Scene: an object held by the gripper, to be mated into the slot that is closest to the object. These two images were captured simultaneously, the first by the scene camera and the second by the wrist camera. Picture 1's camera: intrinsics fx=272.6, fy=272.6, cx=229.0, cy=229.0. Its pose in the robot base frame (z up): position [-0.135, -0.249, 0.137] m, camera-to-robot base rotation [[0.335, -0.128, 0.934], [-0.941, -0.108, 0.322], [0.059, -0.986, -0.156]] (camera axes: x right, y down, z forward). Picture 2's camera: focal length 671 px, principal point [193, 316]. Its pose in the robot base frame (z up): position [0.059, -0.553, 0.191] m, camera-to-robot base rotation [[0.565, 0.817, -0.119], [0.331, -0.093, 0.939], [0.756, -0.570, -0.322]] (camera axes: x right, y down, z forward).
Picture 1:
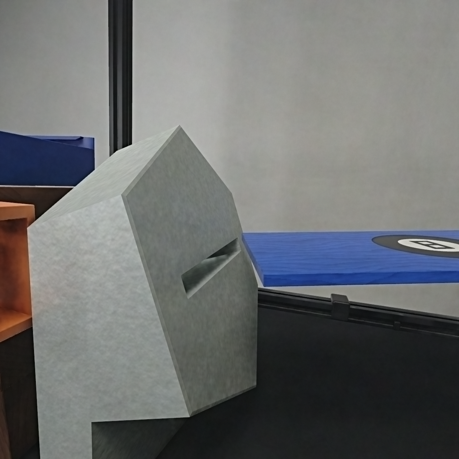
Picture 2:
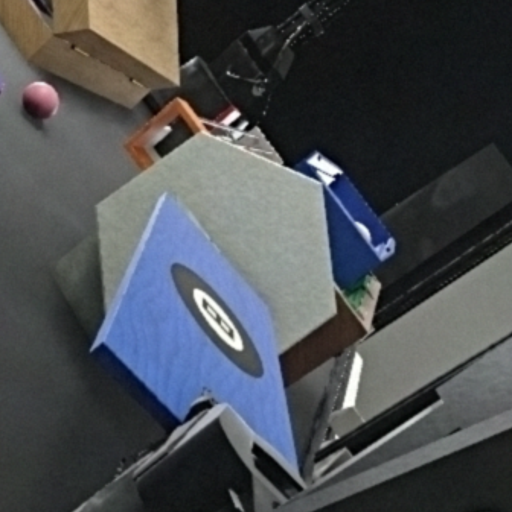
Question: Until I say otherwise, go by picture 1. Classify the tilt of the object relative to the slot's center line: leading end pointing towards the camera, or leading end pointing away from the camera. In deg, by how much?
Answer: 21° towards

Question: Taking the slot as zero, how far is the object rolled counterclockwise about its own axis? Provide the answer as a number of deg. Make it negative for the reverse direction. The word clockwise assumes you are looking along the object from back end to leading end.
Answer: 4

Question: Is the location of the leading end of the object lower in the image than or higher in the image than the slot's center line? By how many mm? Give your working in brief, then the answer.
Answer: Leading end at [249, 252], slot at [219, 259]
Gap along the axis ≈ 16.6 mm
Pushed straight in, it lands at [219, 259]
Its miss has a component of 0.4 px up in the image
Scale that way ≈ 1.89 px/mm
Offset = 0.4 / 1.89 = 0.2 mm
Final answer: 0.2 mm higher

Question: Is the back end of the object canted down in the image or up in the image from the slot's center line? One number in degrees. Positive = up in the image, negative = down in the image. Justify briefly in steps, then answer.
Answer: Leading end at [249, 252]
50 mm back along its center line: [344, 250]
If it were straight, that would be at [351, 227]
The difference has a component of 21.8 px down in the image
At about 2.05 px/mm, that's 21.8 / 2.05 = 10.6 mm
Its back end leans asin(10.6 / 50) = 12° that way, so its leading end points up in the image
Final answer: -12
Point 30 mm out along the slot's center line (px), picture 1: [274, 246]
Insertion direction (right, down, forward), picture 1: [-0.92, 0.25, 0.30]
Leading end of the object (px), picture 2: [216, 255]
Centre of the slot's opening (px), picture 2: [215, 259]
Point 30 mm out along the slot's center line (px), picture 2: [216, 251]
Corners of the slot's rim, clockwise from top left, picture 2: [161, 200], [175, 190], [269, 319], [255, 329]
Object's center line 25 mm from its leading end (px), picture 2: [215, 269]
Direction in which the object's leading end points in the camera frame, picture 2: [0.04, -0.36, 0.93]
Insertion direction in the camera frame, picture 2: [0.01, 0.06, 1.00]
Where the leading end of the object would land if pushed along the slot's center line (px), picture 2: [215, 259]
